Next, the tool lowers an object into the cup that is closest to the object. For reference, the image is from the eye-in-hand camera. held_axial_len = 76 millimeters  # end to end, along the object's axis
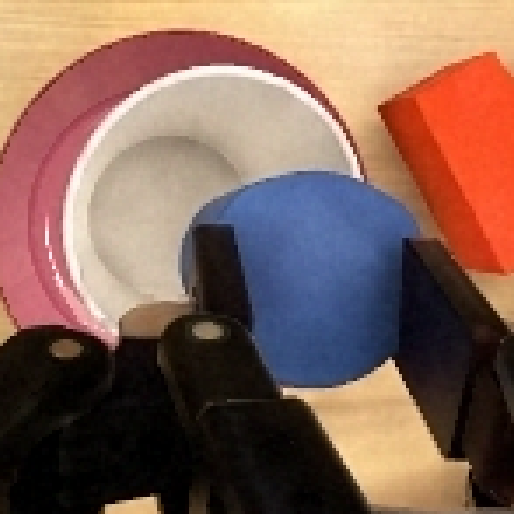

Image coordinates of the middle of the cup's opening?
(217, 218)
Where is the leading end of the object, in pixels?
(257, 262)
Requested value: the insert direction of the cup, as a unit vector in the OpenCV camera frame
[-0.13, -0.04, 0.99]
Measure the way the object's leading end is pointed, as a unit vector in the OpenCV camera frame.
[-0.04, -0.03, 1.00]
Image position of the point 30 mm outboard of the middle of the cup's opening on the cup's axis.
(243, 219)
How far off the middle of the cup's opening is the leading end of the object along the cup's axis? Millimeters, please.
Unclear from nearly end-on: roughly 1 to 26 mm. A look from the side would help.
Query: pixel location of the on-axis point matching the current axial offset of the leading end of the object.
(221, 218)
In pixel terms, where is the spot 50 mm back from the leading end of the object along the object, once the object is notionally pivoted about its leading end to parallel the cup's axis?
(317, 275)
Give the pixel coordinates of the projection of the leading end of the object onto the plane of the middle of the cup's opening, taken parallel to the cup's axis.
(253, 261)
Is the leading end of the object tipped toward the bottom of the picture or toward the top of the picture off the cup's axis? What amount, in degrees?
Down, 1°
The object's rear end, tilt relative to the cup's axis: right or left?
Left
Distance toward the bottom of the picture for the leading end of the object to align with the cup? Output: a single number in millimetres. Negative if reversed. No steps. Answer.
-11.3
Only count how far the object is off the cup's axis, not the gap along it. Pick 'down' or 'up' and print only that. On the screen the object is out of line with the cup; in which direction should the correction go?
up
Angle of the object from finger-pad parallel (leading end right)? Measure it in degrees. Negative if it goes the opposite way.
0
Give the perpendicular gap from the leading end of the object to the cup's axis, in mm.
14.8 mm
